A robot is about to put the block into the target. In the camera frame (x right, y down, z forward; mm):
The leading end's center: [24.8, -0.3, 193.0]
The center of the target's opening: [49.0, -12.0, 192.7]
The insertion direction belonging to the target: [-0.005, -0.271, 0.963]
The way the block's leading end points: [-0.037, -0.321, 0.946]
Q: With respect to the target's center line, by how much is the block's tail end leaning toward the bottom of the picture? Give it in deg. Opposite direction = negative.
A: +3.0
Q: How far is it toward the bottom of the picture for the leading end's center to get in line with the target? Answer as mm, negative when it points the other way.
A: -11.3
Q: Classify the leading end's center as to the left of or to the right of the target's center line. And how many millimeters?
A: 24.3 mm left
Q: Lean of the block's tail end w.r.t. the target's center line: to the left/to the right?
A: right
